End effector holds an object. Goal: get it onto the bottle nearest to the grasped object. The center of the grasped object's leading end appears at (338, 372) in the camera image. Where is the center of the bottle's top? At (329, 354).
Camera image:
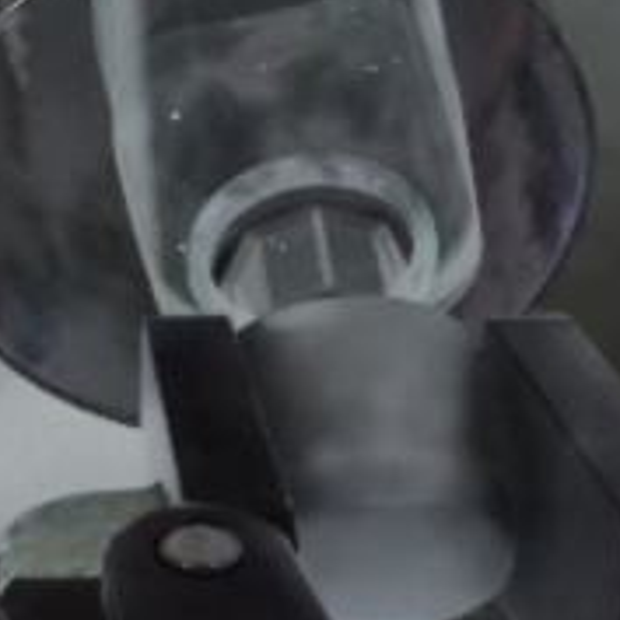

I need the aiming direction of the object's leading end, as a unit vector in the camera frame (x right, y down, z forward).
[-0.05, -0.78, 0.63]
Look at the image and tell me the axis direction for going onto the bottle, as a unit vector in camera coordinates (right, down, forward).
[-0.01, -0.61, 0.79]
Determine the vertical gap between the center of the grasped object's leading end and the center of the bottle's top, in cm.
1.48 cm
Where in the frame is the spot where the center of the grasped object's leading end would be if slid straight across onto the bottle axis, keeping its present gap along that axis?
(350, 471)
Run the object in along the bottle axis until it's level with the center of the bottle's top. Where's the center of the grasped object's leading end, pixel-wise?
(317, 256)
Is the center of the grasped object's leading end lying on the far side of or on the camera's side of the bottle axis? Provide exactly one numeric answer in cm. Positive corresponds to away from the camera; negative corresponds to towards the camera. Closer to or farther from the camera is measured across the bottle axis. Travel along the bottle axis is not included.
-1.21
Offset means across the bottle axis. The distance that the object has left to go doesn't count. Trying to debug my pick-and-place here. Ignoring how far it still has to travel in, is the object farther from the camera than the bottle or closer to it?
Closer
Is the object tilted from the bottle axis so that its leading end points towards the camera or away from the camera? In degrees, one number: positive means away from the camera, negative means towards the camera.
-14
